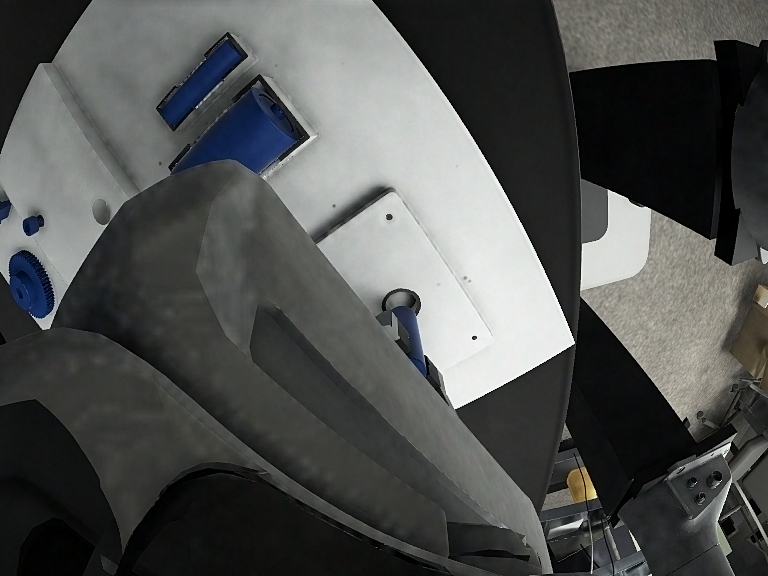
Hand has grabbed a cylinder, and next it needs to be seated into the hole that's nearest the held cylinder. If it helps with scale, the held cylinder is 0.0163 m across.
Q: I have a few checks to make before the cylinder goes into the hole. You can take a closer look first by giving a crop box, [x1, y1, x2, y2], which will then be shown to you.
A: [350, 280, 450, 380]
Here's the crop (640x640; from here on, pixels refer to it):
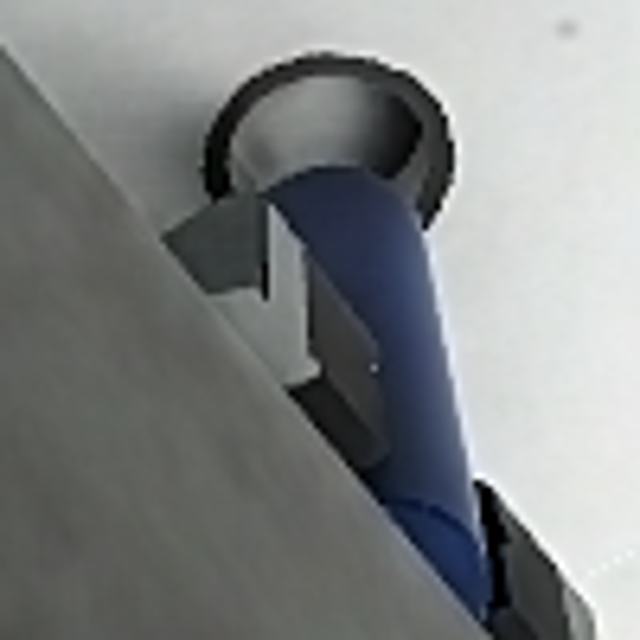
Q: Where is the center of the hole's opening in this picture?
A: (329, 164)
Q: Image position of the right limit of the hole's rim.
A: (431, 155)
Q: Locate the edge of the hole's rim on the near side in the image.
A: (321, 74)
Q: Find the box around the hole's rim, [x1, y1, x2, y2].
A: [228, 75, 429, 248]
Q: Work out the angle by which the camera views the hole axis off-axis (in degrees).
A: 31
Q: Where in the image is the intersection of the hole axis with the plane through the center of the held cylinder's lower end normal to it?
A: (332, 201)
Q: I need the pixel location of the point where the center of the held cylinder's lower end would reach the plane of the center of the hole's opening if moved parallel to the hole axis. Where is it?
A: (327, 210)
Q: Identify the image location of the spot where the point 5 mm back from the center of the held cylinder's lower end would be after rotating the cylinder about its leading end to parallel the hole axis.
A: (333, 280)
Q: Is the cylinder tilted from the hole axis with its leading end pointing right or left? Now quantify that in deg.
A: 1° left
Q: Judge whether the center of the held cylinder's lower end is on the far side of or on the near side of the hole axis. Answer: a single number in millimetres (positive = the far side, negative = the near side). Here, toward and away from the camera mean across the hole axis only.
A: +5
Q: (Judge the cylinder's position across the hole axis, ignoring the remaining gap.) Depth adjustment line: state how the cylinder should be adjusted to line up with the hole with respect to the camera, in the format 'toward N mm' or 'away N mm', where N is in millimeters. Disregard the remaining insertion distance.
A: toward 5 mm
